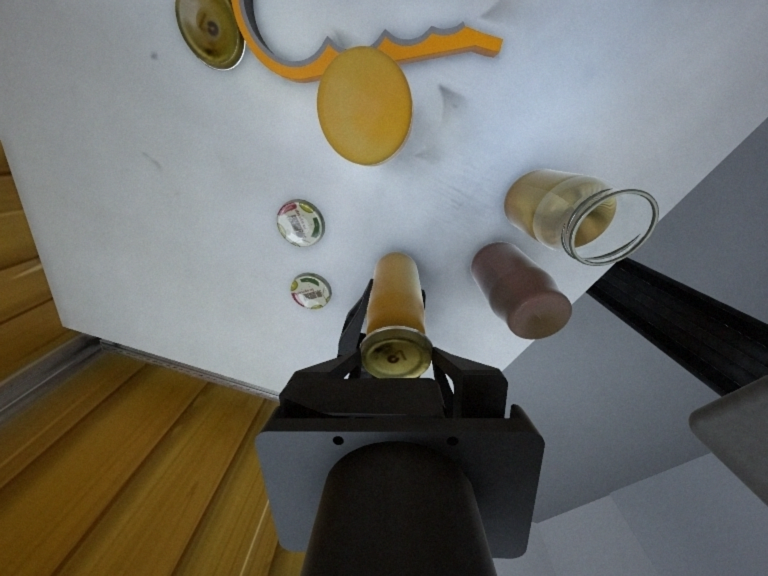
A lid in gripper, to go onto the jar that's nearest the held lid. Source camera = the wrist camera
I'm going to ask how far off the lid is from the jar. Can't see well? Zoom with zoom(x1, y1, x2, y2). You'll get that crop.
zoom(330, 290, 460, 420)
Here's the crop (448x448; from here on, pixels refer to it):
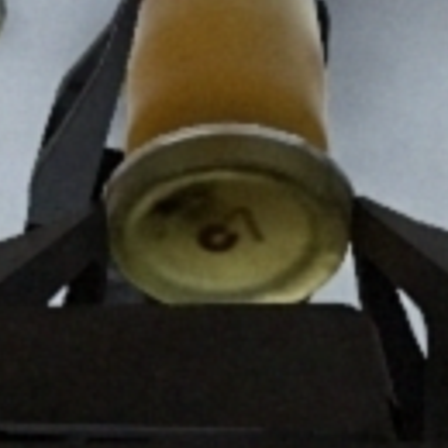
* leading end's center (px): (228, 211)
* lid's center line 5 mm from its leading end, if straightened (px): (228, 227)

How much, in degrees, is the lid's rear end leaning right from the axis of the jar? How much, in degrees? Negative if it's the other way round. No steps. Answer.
1

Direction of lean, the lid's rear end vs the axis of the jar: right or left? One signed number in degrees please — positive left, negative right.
-1
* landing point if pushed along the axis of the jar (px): (228, 166)
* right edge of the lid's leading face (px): (355, 211)
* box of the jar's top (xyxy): [131, 96, 323, 241]
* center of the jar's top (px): (226, 173)
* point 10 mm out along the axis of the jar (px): (226, 202)
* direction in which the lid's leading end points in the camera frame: [0.03, -0.57, 0.82]
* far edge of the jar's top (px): (225, 242)

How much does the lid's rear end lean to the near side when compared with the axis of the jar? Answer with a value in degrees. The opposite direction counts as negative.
-4
